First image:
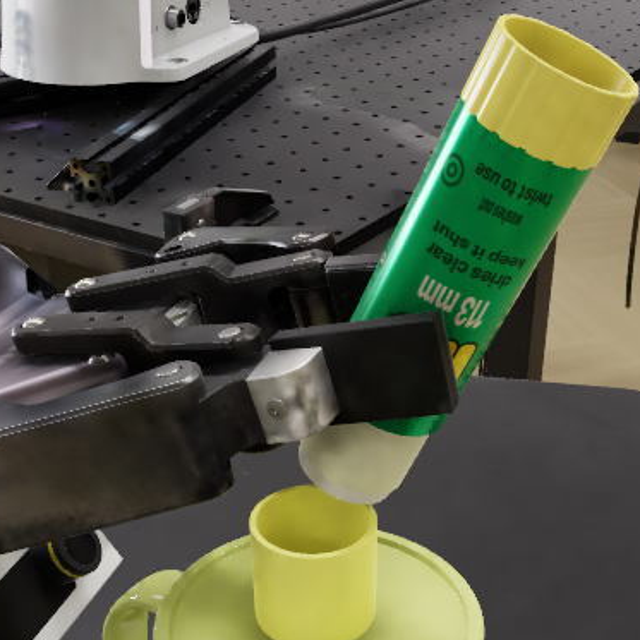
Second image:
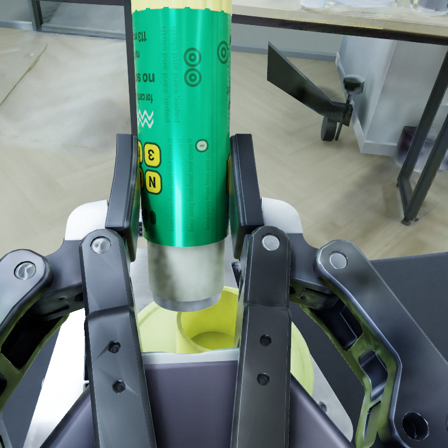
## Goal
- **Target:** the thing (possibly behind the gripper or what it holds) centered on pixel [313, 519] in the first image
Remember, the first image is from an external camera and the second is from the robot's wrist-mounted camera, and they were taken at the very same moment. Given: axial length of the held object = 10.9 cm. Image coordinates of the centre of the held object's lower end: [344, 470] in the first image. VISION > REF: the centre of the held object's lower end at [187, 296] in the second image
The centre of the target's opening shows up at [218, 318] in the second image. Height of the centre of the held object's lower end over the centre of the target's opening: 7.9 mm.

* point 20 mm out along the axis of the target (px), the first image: [311, 448]
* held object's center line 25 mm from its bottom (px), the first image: [386, 392]
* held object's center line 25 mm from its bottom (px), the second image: [185, 231]
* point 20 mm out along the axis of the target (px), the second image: [222, 282]
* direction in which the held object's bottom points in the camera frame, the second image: [-0.01, 0.95, 0.30]
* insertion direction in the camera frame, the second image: [-0.07, 0.75, 0.66]
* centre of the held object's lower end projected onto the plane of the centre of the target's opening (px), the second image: [186, 310]
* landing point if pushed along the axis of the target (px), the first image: [344, 496]

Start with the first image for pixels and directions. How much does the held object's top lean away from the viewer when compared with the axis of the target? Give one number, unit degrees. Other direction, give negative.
-7

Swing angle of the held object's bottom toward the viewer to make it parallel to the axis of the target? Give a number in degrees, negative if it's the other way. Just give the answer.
+7

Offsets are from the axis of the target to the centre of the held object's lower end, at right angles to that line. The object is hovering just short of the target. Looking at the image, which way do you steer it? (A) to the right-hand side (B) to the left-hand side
B

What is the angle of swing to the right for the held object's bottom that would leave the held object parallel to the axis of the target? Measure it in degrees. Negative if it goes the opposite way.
+23

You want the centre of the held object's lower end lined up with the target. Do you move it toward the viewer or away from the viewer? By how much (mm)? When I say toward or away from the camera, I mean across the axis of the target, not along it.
9.6 mm toward

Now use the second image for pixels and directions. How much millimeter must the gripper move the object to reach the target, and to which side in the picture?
12.0 mm to the right

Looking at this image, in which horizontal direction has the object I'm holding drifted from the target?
To the left.

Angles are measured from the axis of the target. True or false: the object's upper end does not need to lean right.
false

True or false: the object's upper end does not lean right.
true
